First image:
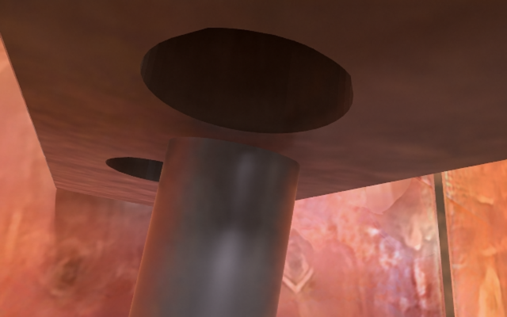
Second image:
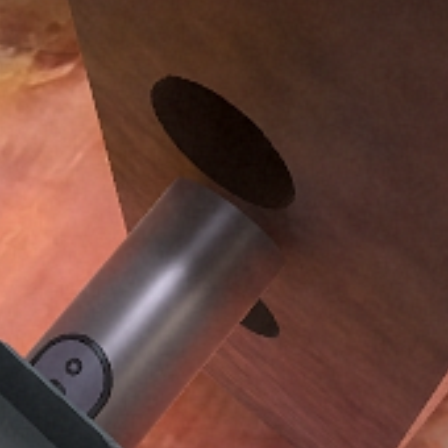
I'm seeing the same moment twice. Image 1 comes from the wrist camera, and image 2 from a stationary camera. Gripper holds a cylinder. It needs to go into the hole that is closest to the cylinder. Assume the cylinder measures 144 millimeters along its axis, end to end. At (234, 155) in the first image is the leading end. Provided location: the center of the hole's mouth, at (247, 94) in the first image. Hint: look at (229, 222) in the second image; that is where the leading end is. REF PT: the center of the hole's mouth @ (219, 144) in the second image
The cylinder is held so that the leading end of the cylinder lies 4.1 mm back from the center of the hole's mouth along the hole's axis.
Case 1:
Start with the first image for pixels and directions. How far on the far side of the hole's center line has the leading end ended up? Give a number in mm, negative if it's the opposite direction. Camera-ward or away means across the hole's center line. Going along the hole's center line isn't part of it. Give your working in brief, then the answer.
The first image: leading end at (234, 155), hole at (247, 94)
The second image: leading end at (229, 222), hole at (219, 144)
Let g be the gap along the axis, d the offset away from the first image's camera, and s the offset to the right in the first image
s ≈ -0.5 mm
In the first image it looks 10.5 mm out along the axis: 0.9 g + 0.43 d = 10.5
In the second image it looks 9.9 mm across the axis (right is positive): 0.65 d + 0.76 s = 9.9
Solving: g = 4.1 mm, d = 15.8 mm
Answer: 15.8
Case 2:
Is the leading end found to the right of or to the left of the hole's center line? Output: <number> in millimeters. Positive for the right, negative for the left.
-0.5
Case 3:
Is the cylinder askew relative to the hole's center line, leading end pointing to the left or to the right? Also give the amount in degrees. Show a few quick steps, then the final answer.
Leading end at (234, 155)
20 mm back along its center line: (211, 276)
If it were straight, that would be at (215, 278)
The difference has a component of 4.7 px to the left
At about 6.33 px/mm, that's 4.7 / 6.33 = 0.7 mm
Its rear end leans asin(0.7 / 20) = 2° that way, so its leading end points to the right
Answer: right, 2°
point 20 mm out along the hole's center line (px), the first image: (223, 247)
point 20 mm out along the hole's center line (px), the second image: (133, 236)
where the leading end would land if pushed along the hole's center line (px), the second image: (245, 205)
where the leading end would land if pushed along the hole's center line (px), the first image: (238, 133)
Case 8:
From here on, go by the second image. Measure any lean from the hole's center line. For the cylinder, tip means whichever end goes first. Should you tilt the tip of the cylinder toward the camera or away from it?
away
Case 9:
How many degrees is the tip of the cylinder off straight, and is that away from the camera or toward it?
6°, toward the camera
